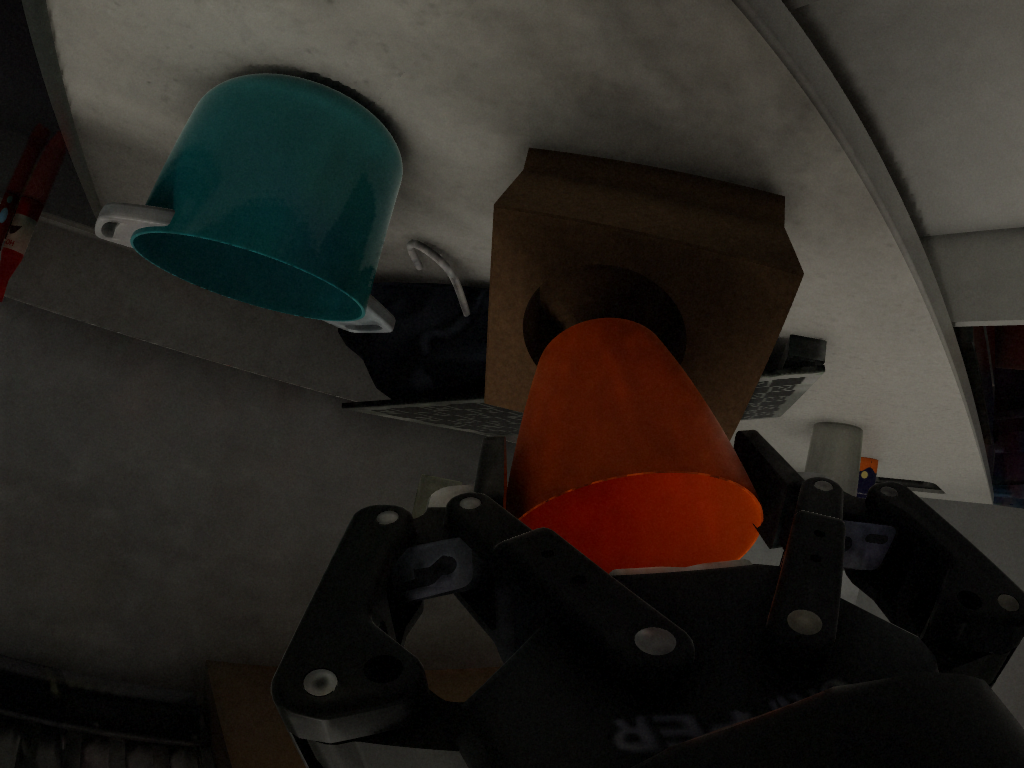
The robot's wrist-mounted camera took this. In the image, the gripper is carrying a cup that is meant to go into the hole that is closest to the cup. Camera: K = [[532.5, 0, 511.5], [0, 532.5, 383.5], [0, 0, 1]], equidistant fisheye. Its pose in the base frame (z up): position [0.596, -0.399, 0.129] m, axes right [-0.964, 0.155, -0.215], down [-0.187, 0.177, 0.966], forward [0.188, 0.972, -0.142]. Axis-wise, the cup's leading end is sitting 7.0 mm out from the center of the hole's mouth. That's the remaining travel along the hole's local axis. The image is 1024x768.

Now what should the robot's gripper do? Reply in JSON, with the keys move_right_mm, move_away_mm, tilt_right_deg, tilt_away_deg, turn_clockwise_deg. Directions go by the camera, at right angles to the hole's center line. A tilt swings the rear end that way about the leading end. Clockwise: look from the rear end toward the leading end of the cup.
{"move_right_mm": -2.2, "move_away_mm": -9.0, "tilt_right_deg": -16, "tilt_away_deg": -1, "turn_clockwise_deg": 0}
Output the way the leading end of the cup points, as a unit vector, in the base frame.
[0.27, 0.59, -0.76]
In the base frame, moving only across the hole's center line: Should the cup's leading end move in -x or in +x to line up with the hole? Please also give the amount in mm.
1.8 mm +x
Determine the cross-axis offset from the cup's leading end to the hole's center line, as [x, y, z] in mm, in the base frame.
[1.8, -7.0, -5.8]
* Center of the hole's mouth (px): (603, 339)
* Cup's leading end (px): (602, 369)
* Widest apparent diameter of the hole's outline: 165 px
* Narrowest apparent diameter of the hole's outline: 135 px
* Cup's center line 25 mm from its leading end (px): (611, 416)
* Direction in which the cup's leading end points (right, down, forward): [0.00, -0.68, 0.73]
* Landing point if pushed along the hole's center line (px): (604, 358)
